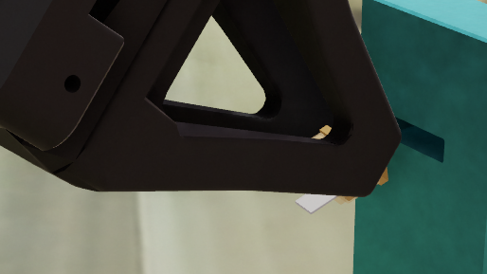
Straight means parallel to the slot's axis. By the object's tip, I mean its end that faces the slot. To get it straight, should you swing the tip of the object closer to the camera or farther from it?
farther
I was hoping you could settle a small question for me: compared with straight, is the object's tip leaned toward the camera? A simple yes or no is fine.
Yes
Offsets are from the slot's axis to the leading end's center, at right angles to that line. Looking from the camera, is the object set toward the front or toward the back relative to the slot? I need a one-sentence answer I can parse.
It is set toward the front.
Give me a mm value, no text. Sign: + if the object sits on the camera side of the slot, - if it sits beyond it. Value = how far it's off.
1.0
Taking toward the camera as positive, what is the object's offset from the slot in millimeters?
1.0 mm
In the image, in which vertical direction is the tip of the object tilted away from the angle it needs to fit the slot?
Up
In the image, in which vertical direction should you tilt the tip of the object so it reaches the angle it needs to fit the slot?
Down
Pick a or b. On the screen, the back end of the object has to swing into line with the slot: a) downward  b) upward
b
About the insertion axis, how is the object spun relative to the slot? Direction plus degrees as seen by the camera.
CW 9°
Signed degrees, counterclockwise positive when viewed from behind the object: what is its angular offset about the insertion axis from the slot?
-9
